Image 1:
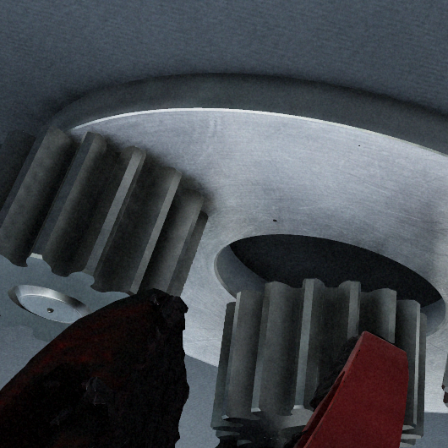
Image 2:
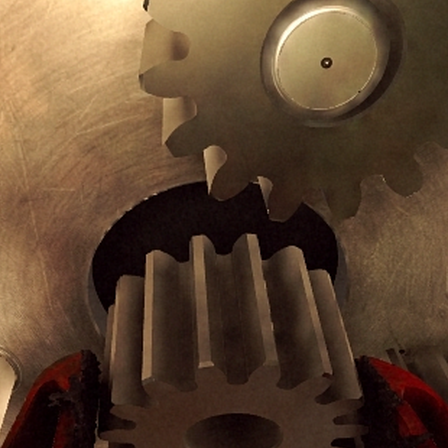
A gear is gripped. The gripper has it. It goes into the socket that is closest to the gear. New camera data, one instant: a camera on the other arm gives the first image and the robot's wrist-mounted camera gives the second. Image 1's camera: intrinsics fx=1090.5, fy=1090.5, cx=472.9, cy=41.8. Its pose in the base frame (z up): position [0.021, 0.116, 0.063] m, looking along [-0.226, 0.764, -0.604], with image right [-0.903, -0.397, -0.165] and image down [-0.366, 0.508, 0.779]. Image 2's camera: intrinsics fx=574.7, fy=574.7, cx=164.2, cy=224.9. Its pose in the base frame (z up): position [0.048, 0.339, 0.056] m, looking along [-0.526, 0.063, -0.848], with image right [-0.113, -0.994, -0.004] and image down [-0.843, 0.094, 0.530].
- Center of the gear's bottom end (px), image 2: x=221, y=313

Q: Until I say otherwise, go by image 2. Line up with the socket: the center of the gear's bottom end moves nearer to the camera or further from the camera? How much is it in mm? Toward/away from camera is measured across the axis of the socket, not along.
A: Nearer, 0.4 mm

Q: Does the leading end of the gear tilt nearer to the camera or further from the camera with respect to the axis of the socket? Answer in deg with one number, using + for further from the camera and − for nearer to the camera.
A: -10

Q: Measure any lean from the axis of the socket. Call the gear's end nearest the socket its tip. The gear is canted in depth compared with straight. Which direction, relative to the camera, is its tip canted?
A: Toward the camera
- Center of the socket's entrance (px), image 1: x=330, y=293
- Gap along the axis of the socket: 4.6 mm
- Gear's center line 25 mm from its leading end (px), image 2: x=232, y=438
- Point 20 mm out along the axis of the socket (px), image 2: x=225, y=372

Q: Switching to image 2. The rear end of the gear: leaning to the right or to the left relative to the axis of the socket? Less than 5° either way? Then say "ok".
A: ok

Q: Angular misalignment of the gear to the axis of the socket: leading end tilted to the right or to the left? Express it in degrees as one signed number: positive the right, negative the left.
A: +1
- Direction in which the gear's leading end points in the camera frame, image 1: [0.00, -0.84, 0.54]
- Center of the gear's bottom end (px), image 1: x=327, y=312
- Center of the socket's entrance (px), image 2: x=216, y=296
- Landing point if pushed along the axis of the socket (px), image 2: x=219, y=297
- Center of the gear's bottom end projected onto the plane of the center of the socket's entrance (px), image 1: x=332, y=293
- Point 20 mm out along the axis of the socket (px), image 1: x=306, y=382
